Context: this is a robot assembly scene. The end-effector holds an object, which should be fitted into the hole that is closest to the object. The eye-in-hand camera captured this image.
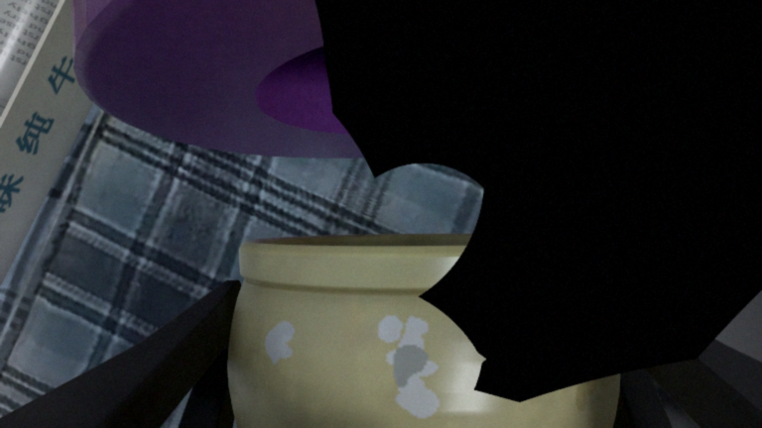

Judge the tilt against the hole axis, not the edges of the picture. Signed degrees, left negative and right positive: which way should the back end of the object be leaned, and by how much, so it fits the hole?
+4.6°

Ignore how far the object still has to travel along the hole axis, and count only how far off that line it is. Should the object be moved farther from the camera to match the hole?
Yes

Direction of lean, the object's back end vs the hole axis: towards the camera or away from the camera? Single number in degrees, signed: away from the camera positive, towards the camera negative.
5.1

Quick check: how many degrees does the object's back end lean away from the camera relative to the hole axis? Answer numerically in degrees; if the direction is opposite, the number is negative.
5.1
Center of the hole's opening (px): (428, 92)
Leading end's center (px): (418, 237)
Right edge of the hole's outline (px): (602, 74)
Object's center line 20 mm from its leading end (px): (419, 336)
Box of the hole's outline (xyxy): [255, 19, 609, 134]
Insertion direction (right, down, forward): [-0.08, -0.99, 0.10]
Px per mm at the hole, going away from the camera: 1.3
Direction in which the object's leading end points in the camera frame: [-0.01, -1.00, 0.01]
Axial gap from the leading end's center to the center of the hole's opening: 34 mm
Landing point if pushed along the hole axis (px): (404, 76)
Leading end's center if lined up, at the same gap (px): (442, 239)
